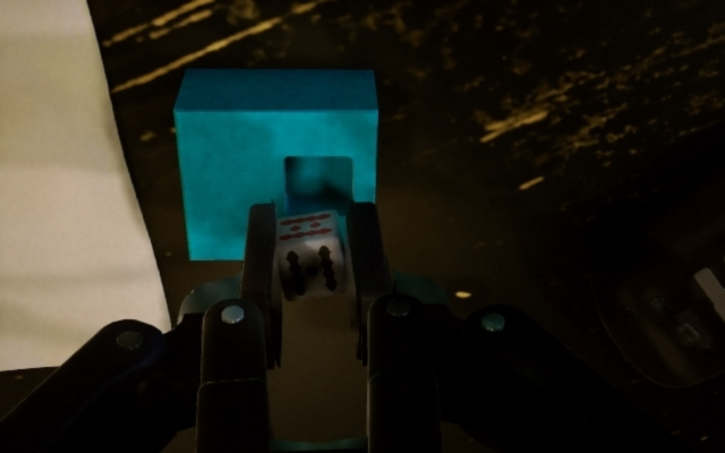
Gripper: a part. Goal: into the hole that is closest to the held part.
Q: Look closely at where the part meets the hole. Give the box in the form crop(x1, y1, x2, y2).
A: crop(190, 120, 390, 320)
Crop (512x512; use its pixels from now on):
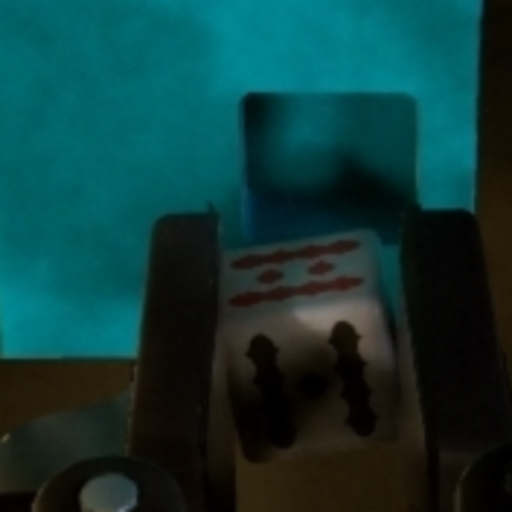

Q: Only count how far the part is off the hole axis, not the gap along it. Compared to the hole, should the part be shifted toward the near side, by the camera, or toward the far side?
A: Toward the near side, 9.5 mm.

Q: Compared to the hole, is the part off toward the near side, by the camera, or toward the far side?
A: Toward the far side, 9.5 mm.

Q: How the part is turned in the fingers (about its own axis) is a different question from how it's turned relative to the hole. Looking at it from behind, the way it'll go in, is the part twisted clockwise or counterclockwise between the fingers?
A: counterclockwise
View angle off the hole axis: 31 degrees
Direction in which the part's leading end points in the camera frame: [-0.06, -0.47, 0.88]
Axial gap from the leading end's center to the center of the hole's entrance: 10.0 mm
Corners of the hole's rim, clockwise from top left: (237, 93), (421, 93), (418, 245), (242, 245)

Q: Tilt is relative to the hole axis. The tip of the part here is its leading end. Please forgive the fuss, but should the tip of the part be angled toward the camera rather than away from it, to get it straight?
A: Yes

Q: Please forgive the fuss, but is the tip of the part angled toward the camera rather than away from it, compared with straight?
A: No
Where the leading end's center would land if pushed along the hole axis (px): (312, 249)
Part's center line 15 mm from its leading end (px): (311, 383)

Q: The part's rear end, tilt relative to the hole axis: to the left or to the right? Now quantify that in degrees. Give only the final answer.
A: Right, 1 degree
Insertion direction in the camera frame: [-0.04, -0.56, 0.83]

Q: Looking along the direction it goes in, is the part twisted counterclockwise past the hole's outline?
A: Yes.

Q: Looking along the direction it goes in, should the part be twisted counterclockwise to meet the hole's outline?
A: No.
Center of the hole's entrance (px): (329, 171)
